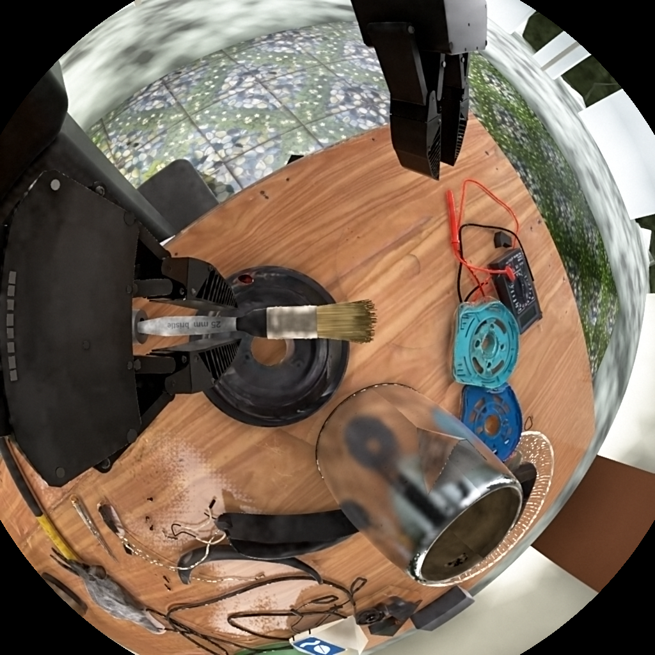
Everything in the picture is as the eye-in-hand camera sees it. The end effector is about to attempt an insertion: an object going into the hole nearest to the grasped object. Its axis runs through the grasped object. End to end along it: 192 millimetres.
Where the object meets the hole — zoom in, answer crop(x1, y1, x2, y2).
crop(110, 290, 210, 390)
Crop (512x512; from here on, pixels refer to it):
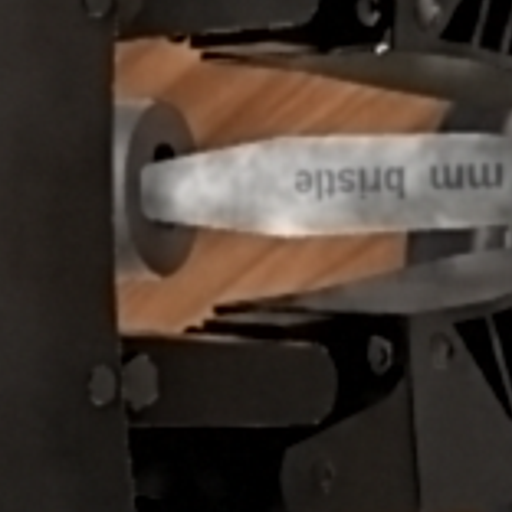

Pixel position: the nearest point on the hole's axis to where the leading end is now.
[171, 188]

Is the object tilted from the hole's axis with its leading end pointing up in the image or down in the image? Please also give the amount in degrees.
0.5° down

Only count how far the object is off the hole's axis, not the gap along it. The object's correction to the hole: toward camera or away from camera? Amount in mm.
Away from camera, 7.0 mm.

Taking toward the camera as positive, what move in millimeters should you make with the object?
-7.0 mm

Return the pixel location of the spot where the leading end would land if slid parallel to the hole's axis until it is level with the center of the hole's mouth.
[145, 191]

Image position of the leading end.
[152, 191]

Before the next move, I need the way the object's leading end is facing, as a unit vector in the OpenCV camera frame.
[-1.00, 0.02, 0.03]

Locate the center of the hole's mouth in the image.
[164, 188]

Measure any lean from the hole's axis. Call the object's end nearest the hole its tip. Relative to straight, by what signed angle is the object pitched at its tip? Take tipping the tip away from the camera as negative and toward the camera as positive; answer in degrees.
-13.6°

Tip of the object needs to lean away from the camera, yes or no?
No

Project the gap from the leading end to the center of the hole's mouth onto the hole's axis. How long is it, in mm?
1.4 mm
